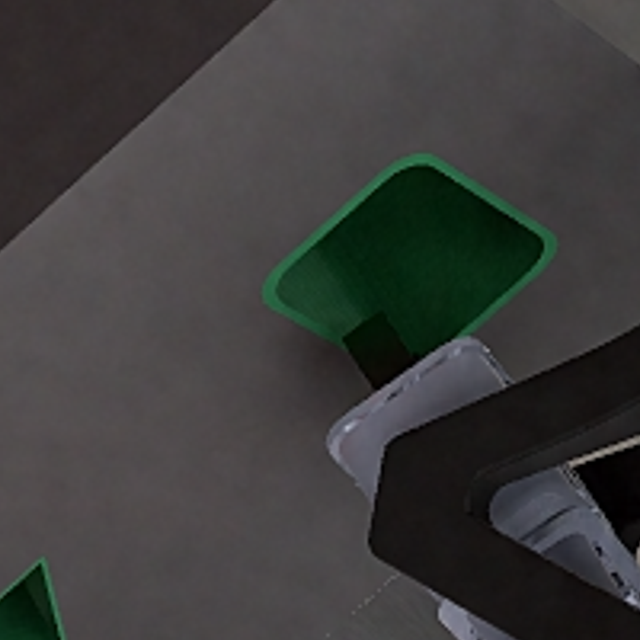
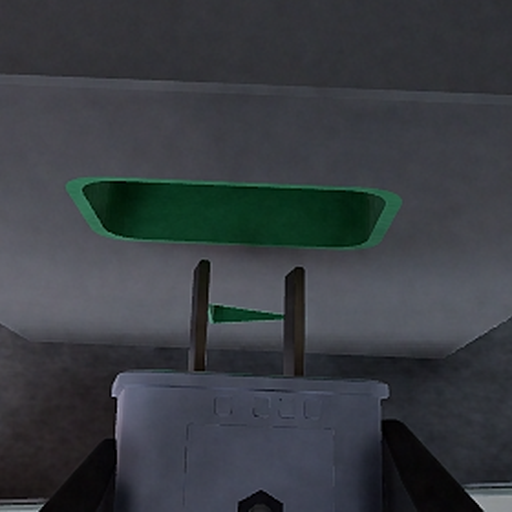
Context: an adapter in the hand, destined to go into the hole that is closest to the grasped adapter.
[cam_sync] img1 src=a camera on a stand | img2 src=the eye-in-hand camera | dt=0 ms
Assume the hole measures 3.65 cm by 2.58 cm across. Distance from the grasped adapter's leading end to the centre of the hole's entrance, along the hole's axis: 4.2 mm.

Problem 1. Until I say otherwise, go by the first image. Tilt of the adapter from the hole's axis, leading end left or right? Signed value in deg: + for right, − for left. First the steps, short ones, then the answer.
Leading end at (380, 346)
20 mm back along its center line: (455, 460)
If it were straight, that would be at (454, 460)
The difference has a component of 0.5 px right
At about 8.09 px/mm, that's 0.5 / 8.09 = 0.1 mm
Its rear end leans asin(0.1 / 20) = 0° that way
So: 0
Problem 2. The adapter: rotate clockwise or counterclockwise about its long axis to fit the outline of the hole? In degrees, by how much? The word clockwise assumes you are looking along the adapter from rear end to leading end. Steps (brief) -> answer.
Across its leading end, its midline runs from (359, 360) to (400, 331)
Matched to the hole, that would run from (362, 362) to (398, 330)
So it's rolled about 11° clockwise
So: 11° counterclockwise
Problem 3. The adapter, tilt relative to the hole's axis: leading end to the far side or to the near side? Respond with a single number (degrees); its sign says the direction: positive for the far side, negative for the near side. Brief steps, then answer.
If it were straight, the adapter would be seen about 57° from end-on
It's seen about 58° from end-on
Its rear end leans 58 - 57 = 1° to the far side, so its leading end points to the near side
So: -1
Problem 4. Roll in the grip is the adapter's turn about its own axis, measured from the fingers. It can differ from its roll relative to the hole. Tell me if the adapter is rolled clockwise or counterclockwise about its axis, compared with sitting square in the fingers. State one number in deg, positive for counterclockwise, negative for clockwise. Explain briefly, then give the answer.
Across its leading end, its midline runs from (359, 360) to (400, 331)
Square in the fingers, that would run from (362, 362) to (398, 330)
So it's rolled about 12° clockwise
So: -12
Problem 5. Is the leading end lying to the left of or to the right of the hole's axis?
left
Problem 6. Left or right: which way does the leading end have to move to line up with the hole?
right
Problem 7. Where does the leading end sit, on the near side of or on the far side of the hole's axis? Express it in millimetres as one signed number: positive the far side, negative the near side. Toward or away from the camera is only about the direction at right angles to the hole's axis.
4.3
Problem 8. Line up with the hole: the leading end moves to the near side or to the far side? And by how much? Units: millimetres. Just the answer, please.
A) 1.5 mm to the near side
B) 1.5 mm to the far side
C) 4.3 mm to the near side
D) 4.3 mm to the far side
C
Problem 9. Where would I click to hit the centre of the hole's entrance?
(412, 268)
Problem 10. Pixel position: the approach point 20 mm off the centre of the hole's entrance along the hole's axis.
(487, 381)
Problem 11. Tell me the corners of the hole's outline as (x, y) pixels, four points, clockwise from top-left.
(261, 291), (414, 154), (557, 247), (411, 376)
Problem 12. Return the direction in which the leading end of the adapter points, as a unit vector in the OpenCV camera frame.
[-0.49, -0.69, 0.54]
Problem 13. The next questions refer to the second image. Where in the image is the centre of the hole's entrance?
(235, 217)
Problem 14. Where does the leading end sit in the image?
(248, 267)
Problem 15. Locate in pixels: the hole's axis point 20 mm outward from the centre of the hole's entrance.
(226, 379)
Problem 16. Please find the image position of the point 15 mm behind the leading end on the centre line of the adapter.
(245, 381)
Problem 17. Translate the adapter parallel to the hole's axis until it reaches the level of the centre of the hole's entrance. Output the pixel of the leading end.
(250, 237)
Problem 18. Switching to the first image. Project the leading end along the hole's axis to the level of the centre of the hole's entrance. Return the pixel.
(364, 322)
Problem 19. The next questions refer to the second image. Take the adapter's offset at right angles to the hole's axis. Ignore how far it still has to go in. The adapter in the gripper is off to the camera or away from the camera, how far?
Away from the camera, 9.6 mm.
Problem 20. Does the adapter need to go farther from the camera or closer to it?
Closer to the camera, by 9.6 mm.
